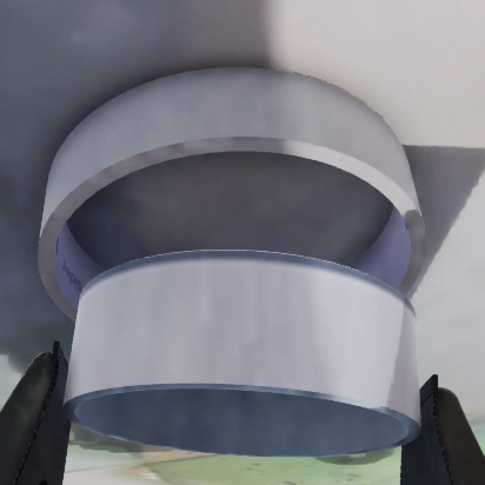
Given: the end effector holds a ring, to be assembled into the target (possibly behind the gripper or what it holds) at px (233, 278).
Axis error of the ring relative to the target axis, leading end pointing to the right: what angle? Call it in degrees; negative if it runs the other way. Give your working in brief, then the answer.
Leading end at (246, 321)
20 mm back along its center line: (240, 430)
If it were straight, that would be at (252, 424)
The difference has a component of 12.8 px to the left
At about 5.86 px/mm, that's 12.8 / 5.86 = 2.2 mm
Its back end leans asin(2.2 / 20) = 6° that way, so its leading end points to the right
Answer: 6

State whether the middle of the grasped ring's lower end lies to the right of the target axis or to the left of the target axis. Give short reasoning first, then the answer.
Leading end at (246, 321), target at (233, 278)
Gap along the axis ≈ 10.0 mm
Pushed straight in, it lands at (243, 276)
Its miss has a component of 10.0 px to the right
Scale that way ≈ 5.19 px/mm
Offset = 10.0 / 5.19 = 1.9 mm
Answer: right

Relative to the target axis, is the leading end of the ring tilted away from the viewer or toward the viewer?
toward
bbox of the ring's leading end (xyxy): [79, 248, 415, 367]
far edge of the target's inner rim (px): (238, 358)
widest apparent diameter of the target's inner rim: 357 px
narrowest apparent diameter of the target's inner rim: 204 px
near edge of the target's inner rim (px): (224, 151)
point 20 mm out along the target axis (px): (238, 372)
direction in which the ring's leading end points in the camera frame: [0.06, -0.93, 0.37]
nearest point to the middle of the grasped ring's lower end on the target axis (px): (235, 323)
